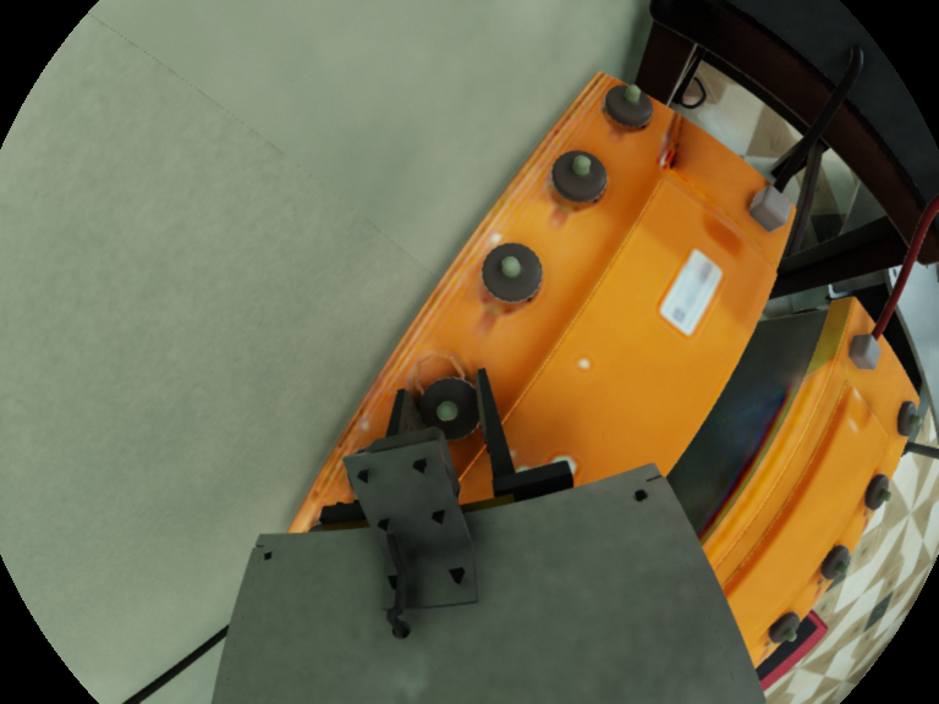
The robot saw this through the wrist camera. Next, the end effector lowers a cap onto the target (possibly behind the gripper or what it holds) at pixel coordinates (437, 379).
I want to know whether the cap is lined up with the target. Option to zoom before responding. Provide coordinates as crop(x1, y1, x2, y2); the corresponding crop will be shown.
crop(370, 310, 530, 470)
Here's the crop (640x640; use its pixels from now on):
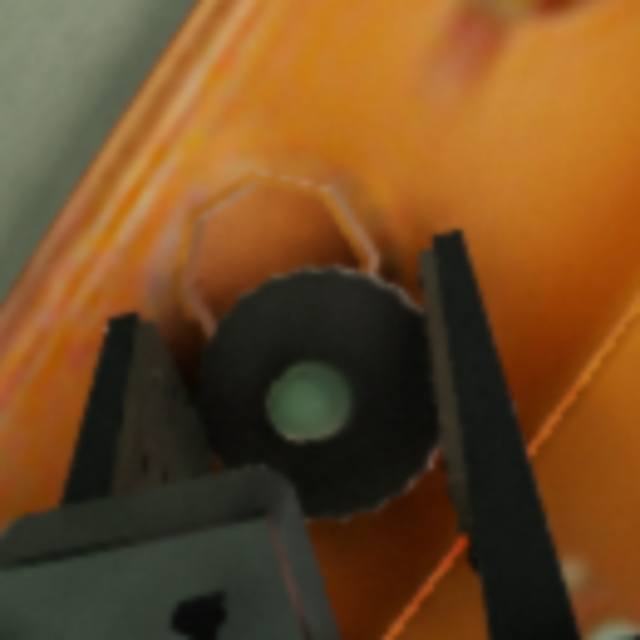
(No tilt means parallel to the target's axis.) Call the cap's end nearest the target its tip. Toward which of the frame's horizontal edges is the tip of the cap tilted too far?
Toward the bottom edge
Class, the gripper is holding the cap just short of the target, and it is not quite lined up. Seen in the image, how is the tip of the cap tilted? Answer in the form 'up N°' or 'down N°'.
down 3°
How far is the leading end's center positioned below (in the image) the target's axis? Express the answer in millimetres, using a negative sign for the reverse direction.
+16.2
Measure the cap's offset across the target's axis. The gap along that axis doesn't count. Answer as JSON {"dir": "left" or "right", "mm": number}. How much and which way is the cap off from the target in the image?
{"dir": "right", "mm": 9.9}
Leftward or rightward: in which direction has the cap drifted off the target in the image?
Rightward
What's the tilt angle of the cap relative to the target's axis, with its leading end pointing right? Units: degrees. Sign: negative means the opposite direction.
-4
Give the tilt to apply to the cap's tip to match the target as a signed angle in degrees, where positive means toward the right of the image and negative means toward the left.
+4°
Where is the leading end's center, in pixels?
(329, 390)
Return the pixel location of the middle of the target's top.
(268, 275)
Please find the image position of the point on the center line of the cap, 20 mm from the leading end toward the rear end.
(305, 404)
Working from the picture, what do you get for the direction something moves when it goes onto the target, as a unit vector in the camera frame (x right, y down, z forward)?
[0.17, 0.02, 0.99]
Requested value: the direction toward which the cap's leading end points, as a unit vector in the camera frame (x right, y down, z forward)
[0.10, 0.07, 0.99]
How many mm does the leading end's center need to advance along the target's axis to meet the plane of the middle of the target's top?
Unclear at this size: roughly 0 to 16 mm. A closer look would help.
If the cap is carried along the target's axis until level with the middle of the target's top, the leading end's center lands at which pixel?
(335, 387)
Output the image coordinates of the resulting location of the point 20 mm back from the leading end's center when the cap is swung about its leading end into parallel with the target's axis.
(295, 412)
